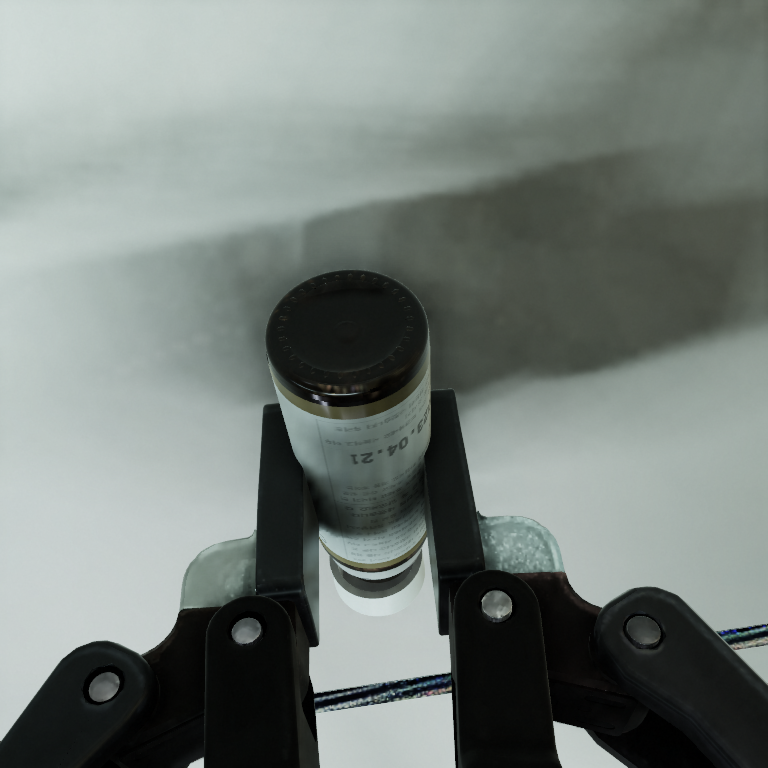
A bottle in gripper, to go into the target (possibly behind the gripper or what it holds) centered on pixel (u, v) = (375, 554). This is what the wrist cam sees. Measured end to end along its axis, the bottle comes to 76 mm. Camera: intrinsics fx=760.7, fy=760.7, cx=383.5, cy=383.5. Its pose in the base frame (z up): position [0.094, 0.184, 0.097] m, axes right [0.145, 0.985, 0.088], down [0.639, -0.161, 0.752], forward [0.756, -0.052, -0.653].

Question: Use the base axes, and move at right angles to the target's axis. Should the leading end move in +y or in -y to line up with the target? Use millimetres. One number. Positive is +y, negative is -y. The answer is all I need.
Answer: -1
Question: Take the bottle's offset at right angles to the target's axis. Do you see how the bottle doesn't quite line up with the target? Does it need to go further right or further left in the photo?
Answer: It needs to go further left.
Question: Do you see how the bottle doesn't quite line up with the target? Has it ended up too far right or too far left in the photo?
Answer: It's ended up too far right.
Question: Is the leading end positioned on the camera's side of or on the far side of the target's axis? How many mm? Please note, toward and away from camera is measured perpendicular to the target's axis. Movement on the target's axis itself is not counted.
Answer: 2 mm to the camera's side
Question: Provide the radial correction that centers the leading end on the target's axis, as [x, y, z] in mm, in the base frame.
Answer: [0.0, -0.9, -1.5]
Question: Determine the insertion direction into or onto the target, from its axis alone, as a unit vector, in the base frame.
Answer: [1.00, -0.05, 0.00]
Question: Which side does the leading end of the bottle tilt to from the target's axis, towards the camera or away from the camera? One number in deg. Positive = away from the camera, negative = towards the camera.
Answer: +4.6
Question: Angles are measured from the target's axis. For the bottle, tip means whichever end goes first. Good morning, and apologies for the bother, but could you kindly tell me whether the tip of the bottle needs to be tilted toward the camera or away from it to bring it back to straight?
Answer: Toward
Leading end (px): [377, 548]
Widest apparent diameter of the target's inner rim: 79 px
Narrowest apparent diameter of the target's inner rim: 70 px
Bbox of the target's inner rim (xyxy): [337, 520, 414, 590]
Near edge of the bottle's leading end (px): [384, 583]
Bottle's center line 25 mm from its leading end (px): [369, 495]
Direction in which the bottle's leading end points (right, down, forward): [0.05, 0.59, 0.80]
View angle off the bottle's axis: 24.4°
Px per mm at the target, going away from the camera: 3.9
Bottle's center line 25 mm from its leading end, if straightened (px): [364, 487]
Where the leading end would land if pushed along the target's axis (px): [380, 560]
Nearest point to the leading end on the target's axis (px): [373, 543]
